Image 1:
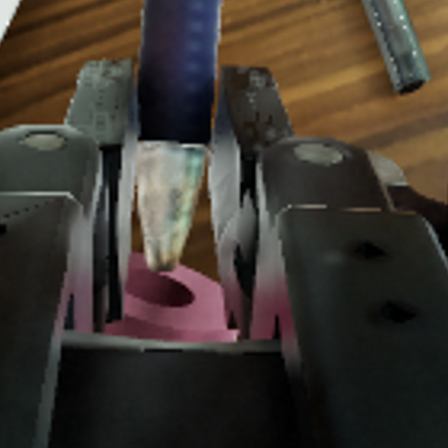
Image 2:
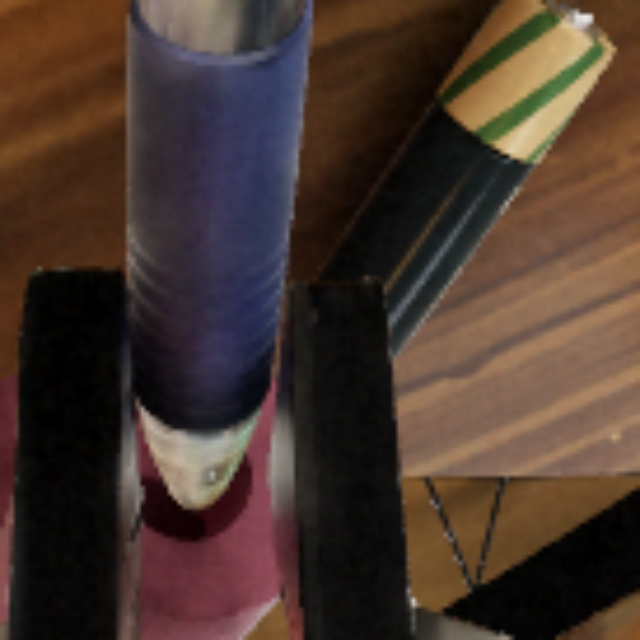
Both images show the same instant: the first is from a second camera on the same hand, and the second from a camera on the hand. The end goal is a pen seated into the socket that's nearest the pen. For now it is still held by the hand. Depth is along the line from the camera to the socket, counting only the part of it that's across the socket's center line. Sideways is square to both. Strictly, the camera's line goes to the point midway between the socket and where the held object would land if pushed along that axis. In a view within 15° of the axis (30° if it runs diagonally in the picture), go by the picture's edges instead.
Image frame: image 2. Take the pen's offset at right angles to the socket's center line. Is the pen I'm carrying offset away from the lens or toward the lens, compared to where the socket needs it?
It's offset toward the lens.
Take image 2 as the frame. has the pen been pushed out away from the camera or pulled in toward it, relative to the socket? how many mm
pulled in toward the camera, 3.0 mm
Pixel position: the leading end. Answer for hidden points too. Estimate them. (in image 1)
(161, 270)
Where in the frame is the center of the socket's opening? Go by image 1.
(154, 287)
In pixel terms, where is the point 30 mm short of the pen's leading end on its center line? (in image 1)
(177, 59)
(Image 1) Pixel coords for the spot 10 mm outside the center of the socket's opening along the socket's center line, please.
(174, 225)
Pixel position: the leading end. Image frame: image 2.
(196, 491)
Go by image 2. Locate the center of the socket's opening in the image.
(186, 473)
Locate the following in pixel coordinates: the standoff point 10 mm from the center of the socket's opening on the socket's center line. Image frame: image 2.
(213, 427)
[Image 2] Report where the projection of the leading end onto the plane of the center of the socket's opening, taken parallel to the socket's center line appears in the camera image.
(185, 507)
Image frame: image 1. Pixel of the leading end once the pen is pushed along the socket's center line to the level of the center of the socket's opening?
(153, 295)
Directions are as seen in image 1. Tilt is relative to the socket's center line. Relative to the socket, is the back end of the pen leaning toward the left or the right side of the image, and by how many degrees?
Toward the left side, 13 degrees
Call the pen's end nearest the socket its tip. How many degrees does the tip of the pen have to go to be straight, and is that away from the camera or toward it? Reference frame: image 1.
5°, away from the camera
